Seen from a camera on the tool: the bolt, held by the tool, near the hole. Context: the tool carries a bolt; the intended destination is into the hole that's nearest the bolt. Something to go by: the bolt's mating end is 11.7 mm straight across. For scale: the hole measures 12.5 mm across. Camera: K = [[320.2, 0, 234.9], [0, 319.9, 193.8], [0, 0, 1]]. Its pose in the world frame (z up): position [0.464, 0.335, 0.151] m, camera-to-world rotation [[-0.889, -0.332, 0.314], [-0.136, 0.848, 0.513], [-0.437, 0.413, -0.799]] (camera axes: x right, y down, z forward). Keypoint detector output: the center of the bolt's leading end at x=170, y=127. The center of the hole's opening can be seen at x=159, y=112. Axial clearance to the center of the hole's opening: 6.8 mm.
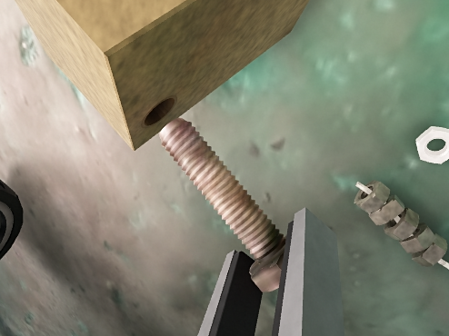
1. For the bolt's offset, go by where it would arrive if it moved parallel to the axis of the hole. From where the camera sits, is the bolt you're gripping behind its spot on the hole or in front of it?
In front

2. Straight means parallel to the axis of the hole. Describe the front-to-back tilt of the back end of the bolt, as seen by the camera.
Leaning toward the camera

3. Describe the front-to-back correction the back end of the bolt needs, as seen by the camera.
Leaning away from the camera

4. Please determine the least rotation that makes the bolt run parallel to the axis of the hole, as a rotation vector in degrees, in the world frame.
[-2, -3, 1]

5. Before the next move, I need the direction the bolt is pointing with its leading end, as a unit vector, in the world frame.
[0.83, -0.56, -0.05]

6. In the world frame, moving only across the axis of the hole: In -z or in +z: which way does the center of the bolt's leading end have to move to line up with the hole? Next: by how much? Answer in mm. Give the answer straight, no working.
2.8 mm -z

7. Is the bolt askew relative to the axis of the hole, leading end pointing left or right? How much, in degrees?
2.4° right

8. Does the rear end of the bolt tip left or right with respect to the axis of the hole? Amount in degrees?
2.4° left

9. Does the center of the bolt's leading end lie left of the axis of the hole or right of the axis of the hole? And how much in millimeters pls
0.5 mm left
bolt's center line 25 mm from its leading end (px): x=222, y=189
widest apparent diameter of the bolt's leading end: 32 px
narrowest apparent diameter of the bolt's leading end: 10 px
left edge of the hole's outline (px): x=144, y=125
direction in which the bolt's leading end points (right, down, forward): [-0.63, -0.77, 0.01]
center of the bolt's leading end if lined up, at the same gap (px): x=173, y=128
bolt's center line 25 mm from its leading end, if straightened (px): x=224, y=187
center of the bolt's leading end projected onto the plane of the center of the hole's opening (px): x=156, y=110
